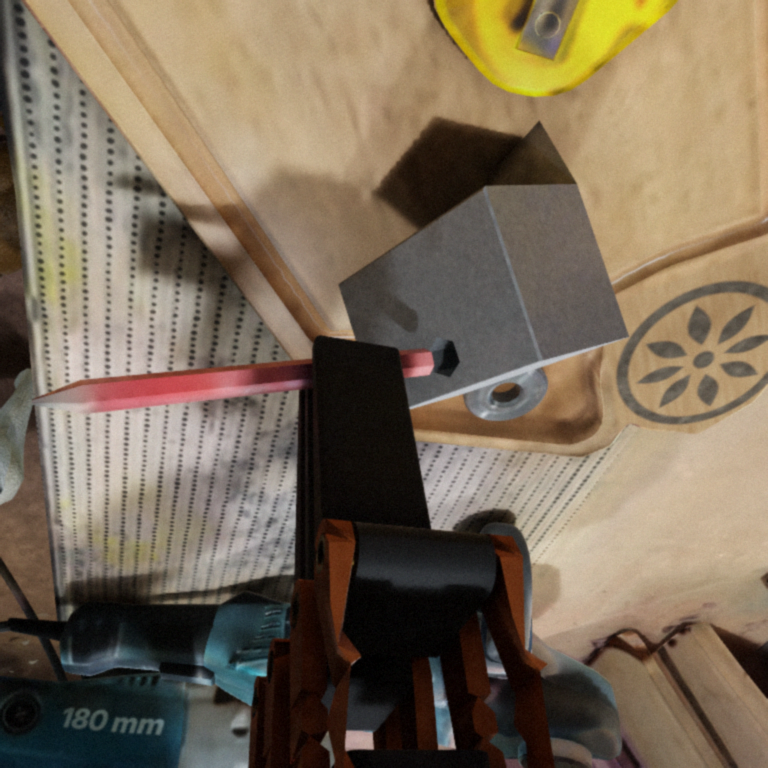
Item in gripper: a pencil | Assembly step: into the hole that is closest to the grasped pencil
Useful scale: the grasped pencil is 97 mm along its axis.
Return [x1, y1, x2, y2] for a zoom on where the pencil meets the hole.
[400, 280, 520, 400]
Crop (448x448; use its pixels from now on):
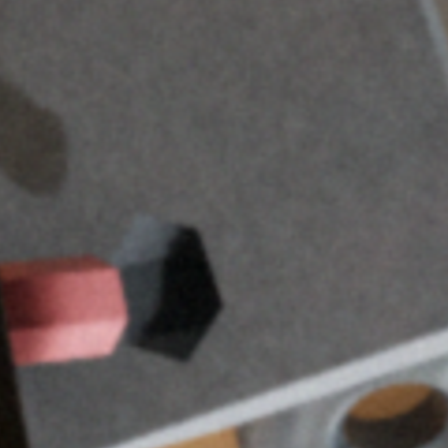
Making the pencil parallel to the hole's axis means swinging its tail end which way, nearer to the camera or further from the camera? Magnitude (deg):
10° nearer
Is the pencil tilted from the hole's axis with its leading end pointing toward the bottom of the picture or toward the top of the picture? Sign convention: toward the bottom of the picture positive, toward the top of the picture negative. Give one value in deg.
6
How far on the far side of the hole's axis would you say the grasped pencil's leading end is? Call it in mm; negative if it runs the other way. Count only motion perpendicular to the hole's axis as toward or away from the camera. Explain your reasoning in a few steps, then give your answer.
Leading end at [100, 304], hole at [162, 288]
Gap along the axis ≈ 10.9 mm
Pushed straight in, it lands at [203, 280]
Its miss has a component of 41.4 px nearer to the camera
Scale that way ≈ 9.07 px/mm
Offset = 41.4 / 9.07 = 4.6 mm
Answer: -4.6
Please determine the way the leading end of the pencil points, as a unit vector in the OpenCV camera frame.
[0.88, -0.10, 0.47]
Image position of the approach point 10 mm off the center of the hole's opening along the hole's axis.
[68, 310]
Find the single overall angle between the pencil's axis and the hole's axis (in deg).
12
